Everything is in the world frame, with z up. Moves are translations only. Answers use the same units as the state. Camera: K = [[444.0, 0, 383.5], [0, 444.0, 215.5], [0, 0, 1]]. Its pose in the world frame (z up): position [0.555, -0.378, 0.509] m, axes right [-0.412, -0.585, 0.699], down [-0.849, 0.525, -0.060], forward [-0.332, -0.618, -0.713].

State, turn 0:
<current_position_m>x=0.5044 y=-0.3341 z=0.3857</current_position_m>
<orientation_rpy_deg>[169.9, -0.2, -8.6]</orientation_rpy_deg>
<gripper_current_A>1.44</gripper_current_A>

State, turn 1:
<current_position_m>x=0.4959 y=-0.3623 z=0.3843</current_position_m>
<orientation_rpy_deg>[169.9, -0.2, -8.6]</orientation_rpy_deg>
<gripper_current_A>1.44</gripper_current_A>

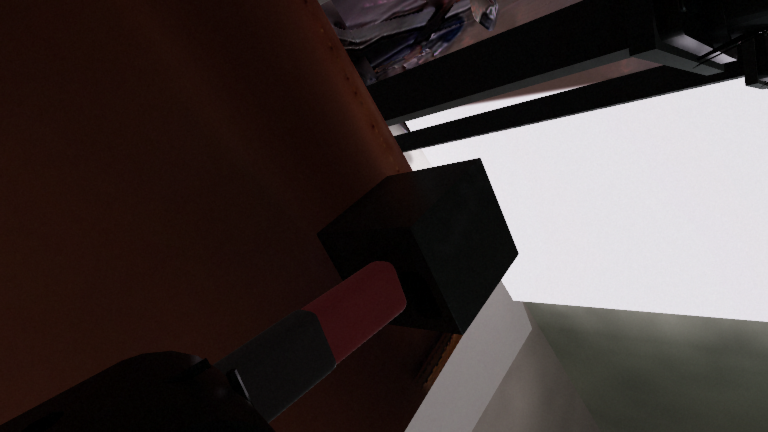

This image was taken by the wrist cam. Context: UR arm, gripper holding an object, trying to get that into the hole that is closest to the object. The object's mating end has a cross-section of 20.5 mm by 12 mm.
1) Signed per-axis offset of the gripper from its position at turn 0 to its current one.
x=-0.0085 y=-0.0282 z=-0.0014
